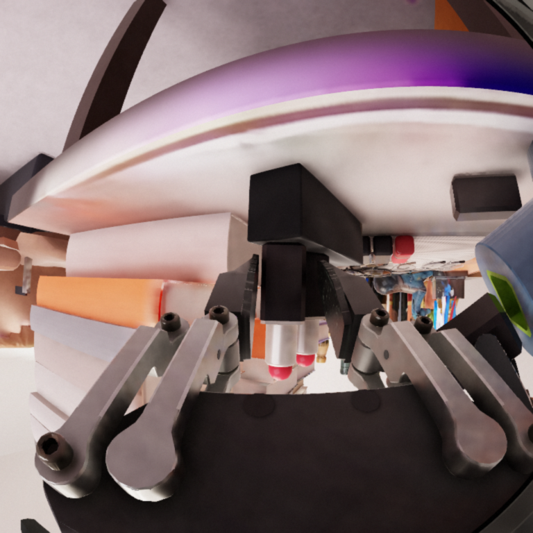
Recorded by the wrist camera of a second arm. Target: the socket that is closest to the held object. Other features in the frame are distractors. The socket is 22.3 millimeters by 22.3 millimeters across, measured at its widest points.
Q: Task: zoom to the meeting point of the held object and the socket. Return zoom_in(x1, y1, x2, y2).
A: zoom_in(363, 220, 533, 390)
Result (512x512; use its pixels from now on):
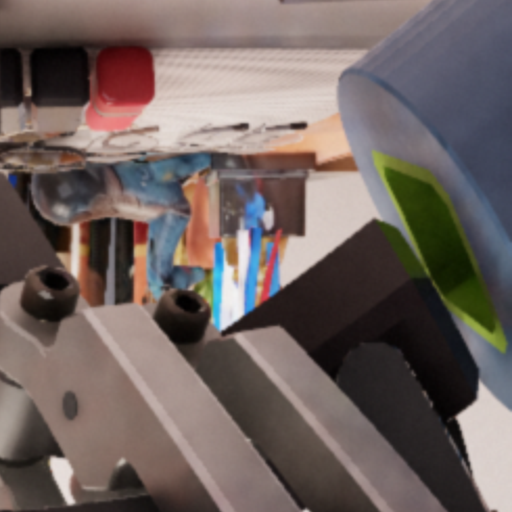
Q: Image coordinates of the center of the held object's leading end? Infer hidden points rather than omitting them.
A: (439, 297)
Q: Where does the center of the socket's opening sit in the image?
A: (438, 246)
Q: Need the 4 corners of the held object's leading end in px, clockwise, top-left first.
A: (384, 206), (430, 278), (447, 312), (492, 396)
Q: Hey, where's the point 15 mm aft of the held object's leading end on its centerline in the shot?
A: (343, 368)
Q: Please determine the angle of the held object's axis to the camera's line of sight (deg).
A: 89.3°
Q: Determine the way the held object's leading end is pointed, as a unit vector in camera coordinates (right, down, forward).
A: [0.58, -0.61, -0.54]
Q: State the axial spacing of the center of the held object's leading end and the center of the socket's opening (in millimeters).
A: 5.4 mm
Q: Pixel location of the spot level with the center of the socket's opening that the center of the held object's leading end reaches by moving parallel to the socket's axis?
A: (473, 272)
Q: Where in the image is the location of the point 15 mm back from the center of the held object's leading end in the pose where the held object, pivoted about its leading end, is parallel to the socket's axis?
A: (341, 366)
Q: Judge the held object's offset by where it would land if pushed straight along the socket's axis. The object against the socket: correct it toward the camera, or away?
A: away
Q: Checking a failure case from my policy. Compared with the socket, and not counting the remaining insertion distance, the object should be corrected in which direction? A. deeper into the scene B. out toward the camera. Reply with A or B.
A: A
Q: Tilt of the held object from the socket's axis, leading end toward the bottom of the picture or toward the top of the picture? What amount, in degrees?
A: Up, 1.4°
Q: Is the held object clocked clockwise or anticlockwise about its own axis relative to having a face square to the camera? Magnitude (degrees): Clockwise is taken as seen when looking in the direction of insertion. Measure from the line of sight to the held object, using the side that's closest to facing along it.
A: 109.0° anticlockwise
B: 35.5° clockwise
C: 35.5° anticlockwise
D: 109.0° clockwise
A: B
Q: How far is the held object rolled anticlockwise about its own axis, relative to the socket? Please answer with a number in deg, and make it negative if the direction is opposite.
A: -8.2
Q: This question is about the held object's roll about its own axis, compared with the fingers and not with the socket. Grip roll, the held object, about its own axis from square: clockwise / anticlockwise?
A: Clockwise
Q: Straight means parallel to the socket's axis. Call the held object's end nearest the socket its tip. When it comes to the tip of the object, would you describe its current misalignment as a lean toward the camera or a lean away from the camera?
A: Toward
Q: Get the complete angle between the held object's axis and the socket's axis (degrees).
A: 12.0°
